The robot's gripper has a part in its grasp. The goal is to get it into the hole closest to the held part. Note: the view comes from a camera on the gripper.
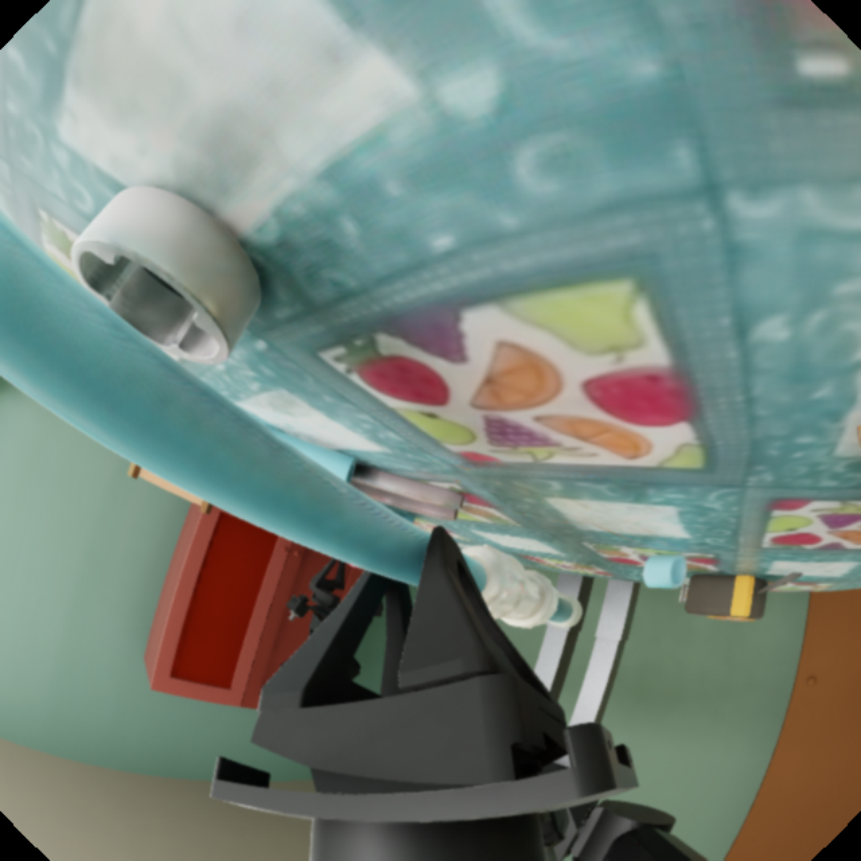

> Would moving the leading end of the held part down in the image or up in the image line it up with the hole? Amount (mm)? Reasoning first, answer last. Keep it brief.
Leading end at (467, 579), hole at (470, 576)
Gap along the axis ≈ 8.3 mm
Pushed straight in, it lands at (475, 582)
Its miss has a component of 4.4 px down in the image
Scale that way ≈ 1.92 px/mm
Offset = 4.4 / 1.92 = 2.3 mm
So: 2.3 mm up
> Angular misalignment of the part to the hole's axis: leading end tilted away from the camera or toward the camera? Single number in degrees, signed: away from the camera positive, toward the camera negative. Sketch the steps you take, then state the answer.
If it were straight, the part would be seen about 31° from end-on
It's seen about 24° from end-on
Its tail end leans 31 - 24 = 7° toward the camera, so its leading end points away from the camera
So: +7
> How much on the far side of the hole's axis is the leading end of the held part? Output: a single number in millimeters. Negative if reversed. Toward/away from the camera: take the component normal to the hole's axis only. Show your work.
Leading end at (467, 579), hole at (470, 576)
Gap along the axis ≈ 8.3 mm
Pushed straight in, it lands at (475, 582)
Its miss has a component of 7.0 px toward the camera
Scale that way ≈ 1.67 px/mm
Offset = 7.0 / 1.67 = 4.2 mm
So: -4.2
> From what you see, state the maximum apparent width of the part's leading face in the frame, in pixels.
42
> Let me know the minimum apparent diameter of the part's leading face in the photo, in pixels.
38
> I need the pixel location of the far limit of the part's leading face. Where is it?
(450, 572)
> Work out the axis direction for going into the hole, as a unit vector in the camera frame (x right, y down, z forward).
[0.55, 0.50, 0.67]
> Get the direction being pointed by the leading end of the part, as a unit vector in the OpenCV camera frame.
[0.45, 0.48, 0.75]
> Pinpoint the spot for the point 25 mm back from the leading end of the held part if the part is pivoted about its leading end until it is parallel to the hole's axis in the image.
(441, 568)
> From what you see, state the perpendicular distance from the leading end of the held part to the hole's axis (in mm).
4.8
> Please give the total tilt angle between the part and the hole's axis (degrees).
7
